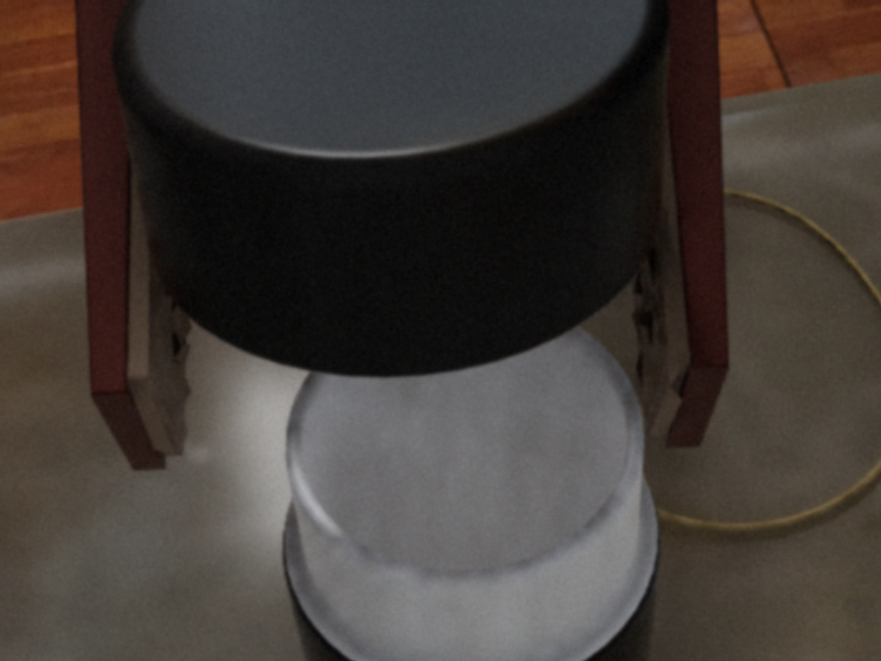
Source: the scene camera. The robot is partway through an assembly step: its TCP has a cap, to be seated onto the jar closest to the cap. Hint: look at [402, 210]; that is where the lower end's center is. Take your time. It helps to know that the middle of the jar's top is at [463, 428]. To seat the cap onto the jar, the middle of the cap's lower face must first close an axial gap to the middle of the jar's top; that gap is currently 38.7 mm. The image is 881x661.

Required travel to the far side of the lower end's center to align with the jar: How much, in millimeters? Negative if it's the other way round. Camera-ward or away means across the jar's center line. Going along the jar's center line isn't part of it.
1.6

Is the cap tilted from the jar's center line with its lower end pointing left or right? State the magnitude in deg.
0 degrees

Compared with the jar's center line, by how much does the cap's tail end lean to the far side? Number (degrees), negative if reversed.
10

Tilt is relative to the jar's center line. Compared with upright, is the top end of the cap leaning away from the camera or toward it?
away

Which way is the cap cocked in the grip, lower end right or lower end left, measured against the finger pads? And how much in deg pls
Right, 1 degree
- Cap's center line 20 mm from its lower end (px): [388, 29]
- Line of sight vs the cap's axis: 54 degrees
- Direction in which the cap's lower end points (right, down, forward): [0.09, 0.71, 0.70]
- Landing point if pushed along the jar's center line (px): [420, 442]
